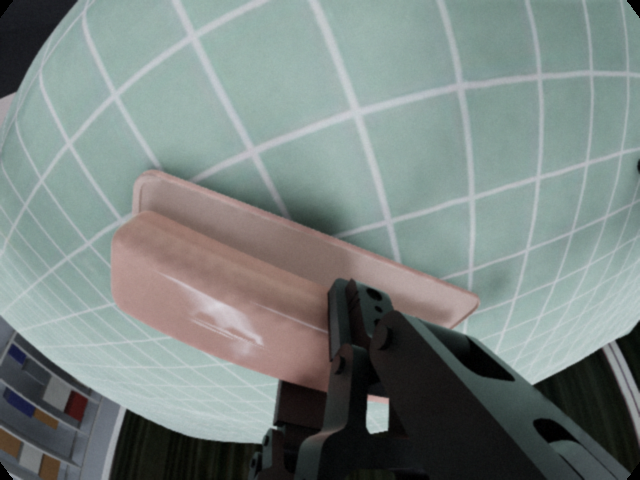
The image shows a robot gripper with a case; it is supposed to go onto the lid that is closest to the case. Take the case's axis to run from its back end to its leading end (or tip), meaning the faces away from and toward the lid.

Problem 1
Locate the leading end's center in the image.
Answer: x=326, y=330
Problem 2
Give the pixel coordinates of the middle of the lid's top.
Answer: x=326, y=284
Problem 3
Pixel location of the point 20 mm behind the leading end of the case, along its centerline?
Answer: x=326, y=364
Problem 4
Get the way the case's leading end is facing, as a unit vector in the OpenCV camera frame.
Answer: [0.00, -0.43, 0.90]
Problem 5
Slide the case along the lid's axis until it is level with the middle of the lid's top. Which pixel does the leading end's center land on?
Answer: x=325, y=296
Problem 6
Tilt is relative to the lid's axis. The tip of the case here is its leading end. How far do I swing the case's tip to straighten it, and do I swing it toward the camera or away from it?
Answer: 13.0°, toward the camera
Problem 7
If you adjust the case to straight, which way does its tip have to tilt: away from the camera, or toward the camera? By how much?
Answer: Toward the camera, 13.0 degrees
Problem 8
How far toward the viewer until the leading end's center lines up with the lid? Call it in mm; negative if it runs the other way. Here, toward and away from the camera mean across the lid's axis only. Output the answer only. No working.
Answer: 8.7
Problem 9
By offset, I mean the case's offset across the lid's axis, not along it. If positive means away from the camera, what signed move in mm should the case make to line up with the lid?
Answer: -8.7 mm
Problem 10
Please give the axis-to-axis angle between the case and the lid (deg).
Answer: 13.0 deg
